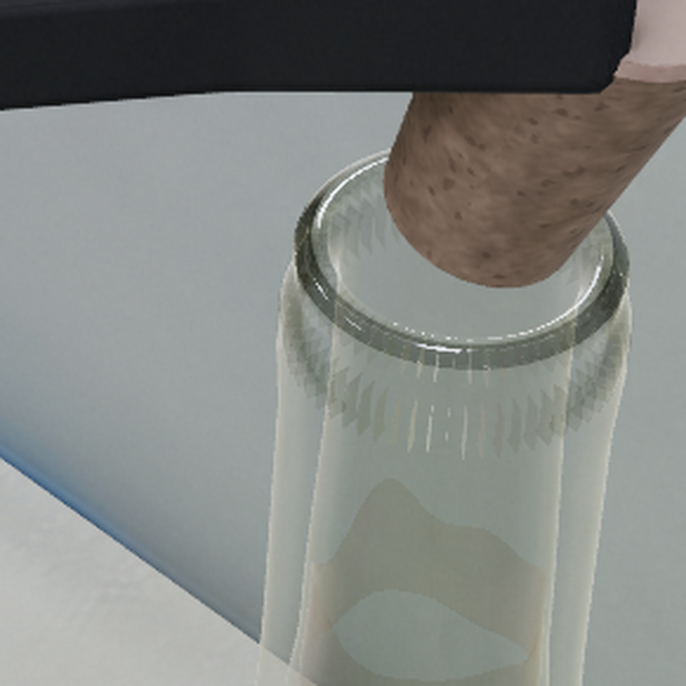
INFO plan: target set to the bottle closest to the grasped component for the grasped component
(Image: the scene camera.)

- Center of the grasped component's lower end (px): (476, 210)
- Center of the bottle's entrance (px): (462, 244)
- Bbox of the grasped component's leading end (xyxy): [378, 127, 573, 295]
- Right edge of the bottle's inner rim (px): (596, 257)
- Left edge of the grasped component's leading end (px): (378, 181)
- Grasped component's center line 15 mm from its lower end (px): (541, 100)
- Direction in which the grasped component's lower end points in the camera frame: [-0.33, 0.57, 0.75]
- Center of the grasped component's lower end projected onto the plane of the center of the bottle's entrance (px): (471, 257)

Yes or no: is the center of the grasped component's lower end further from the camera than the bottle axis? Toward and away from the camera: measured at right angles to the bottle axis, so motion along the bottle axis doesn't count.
No

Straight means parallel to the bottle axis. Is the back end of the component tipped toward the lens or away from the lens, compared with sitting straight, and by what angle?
Toward the lens, 9°

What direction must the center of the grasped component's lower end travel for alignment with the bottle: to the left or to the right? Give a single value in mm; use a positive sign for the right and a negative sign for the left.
-1

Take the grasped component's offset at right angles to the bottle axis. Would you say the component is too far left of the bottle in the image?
No
